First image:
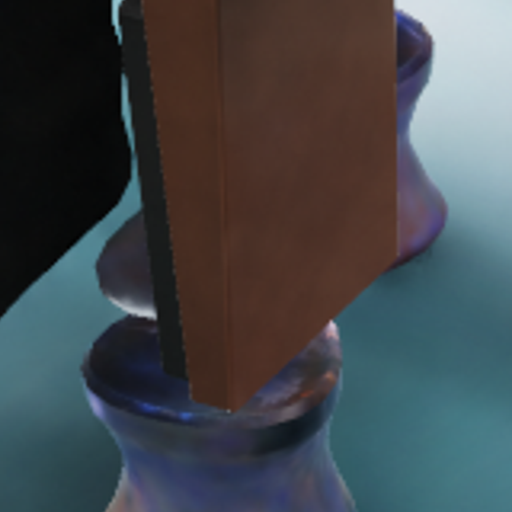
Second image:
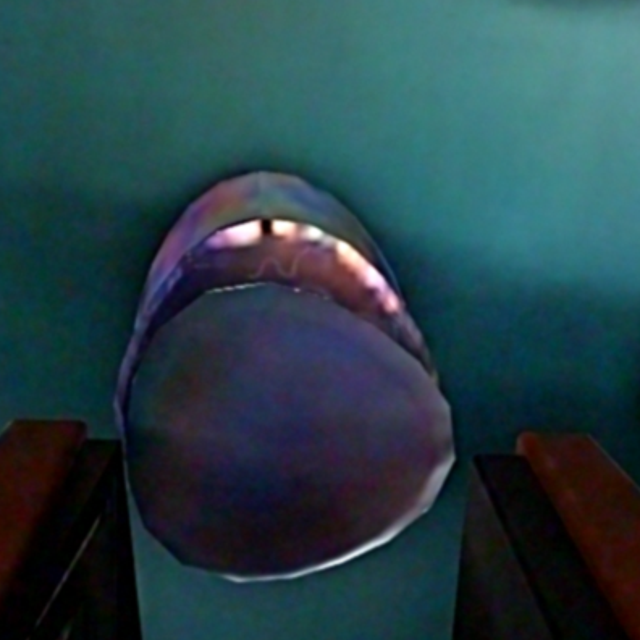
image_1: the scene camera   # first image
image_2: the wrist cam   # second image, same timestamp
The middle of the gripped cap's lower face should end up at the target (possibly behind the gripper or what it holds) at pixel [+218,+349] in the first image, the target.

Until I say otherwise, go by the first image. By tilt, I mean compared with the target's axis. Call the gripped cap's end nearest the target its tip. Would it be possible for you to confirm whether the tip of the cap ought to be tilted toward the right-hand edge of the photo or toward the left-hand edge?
It ought to be tilted toward the left-hand edge.
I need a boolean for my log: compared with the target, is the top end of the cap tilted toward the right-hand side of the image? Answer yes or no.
no
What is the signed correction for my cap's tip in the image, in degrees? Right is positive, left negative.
-4°
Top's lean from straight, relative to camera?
3° toward the camera.
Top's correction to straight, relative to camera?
3° away from the camera.
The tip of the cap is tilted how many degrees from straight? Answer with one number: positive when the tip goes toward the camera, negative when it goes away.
-3°
